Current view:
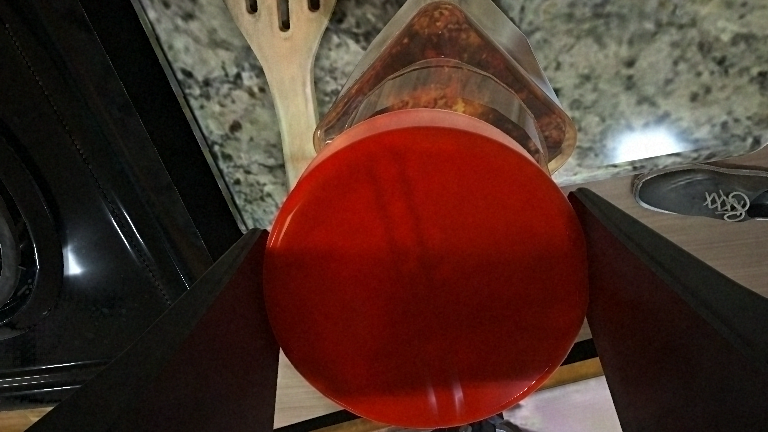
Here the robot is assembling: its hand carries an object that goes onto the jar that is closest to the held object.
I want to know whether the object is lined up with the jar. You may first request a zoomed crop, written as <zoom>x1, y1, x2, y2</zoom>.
<zoom>240, 0, 660, 420</zoom>
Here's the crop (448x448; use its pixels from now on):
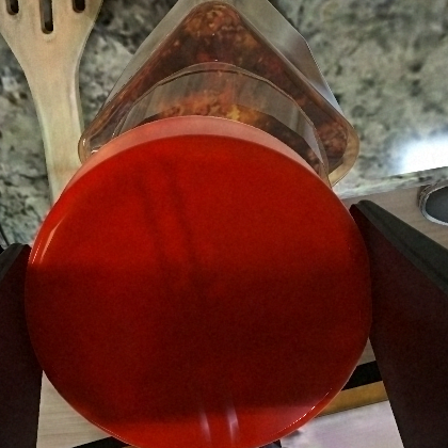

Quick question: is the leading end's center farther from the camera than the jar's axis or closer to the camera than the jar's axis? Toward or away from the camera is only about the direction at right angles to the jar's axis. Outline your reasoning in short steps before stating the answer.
Leading end at [192, 264], jar at [209, 220]
Gap along the axis ≈ 13.2 mm
Pushed straight on, it lands at [197, 229]
Its miss has a component of 11.0 px farther from the camera
Scale that way ≈ 4.03 px/mm
Offset = 11.0 / 4.03 = 2.7 mm
Final answer: farther

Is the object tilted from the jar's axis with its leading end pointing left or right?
left

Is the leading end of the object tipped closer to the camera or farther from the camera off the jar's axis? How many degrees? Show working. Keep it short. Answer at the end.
If it were straight, the object would be seen about 35° from end-on
It's seen about 21° from end-on
Its back end leans 35 - 21 = 14° closer to the camera, so its leading end points farther from the camera
Final answer: farther, 14 degrees

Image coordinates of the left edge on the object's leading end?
[46, 252]

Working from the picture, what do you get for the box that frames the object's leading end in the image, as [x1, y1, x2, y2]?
[47, 116, 341, 391]

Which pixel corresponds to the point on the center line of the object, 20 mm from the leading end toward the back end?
[196, 310]

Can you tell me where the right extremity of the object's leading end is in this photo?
[339, 277]

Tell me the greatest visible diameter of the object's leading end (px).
294 px

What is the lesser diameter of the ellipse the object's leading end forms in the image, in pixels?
275 px

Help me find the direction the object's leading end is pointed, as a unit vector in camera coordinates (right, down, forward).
[0.03, -0.30, 0.95]

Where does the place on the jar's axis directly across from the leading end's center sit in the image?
[206, 254]

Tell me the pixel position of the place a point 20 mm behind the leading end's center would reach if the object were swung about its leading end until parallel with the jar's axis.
[183, 334]

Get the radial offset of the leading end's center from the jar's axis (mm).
3.6 mm
